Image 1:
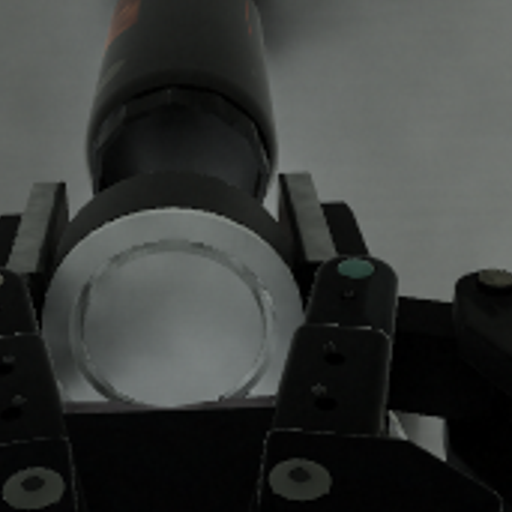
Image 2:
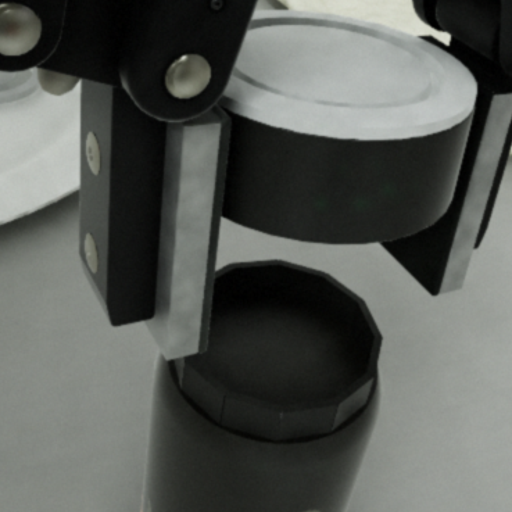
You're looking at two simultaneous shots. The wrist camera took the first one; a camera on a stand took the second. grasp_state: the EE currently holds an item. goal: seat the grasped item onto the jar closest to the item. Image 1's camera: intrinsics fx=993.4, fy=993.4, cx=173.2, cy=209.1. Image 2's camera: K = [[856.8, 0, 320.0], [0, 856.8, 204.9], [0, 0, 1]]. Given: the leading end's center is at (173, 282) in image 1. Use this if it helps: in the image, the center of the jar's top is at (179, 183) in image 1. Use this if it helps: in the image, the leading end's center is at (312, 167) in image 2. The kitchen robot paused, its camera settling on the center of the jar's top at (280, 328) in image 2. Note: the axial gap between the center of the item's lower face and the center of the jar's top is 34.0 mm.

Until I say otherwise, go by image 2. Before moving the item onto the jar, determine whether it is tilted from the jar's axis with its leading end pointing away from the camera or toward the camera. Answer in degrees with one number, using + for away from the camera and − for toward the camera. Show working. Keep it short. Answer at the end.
If it were straight, the item would be seen about 56° from end-on
It's seen about 62° from end-on
Its back end leans 62 - 56 = 6° away from the camera, so its leading end points toward the camera
Answer: -6

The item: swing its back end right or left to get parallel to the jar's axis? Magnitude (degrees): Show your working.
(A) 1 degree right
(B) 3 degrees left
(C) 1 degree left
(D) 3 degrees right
Leading end at (312, 167)
10 mm back along its center line: (322, 104)
If it were straight, that would be at (325, 108)
The difference has a component of 3.7 px left
At about 7.15 px/mm, that's 3.7 / 7.15 = 0.5 mm
Its back end leans asin(0.5 / 10) = 3° that way, so its leading end points right
Answer: D

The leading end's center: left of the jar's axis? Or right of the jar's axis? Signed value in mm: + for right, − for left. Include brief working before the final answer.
Leading end at (312, 167), jar at (280, 328)
Gap along the axis ≈ 34.0 mm
Pushed straight on, it lands at (278, 330)
Its miss has a component of 1.5 px left
Scale that way ≈ 5.88 px/mm
Offset = 1.5 / 5.88 = 0.3 mm
Answer: -0.3

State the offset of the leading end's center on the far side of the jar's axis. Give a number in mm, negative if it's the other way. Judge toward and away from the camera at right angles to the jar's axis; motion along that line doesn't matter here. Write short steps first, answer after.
Image 2: leading end at (312, 167), jar at (280, 328)
Image 1: leading end at (173, 282), jar at (179, 183)
Let g be the gap along the axis, d the offset away from image 2's camera, and s the offset to the right in image 2
s ≈ -0.2 mm
In image 2 it looks 23.8 mm out along the axis: 0.71 g + 0.71 d = 23.8
In image 1 it looks 16.9 mm out along the axis: 0.49 g - 0.74 d + 0.45 s = 16.9
Solving: g = 34.0 mm, d = -0.5 mm
Answer: -0.5
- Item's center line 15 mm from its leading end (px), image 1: (173, 327)
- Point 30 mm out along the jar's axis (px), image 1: (176, 267)
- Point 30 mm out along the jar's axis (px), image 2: (310, 188)
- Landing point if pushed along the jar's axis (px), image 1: (177, 184)
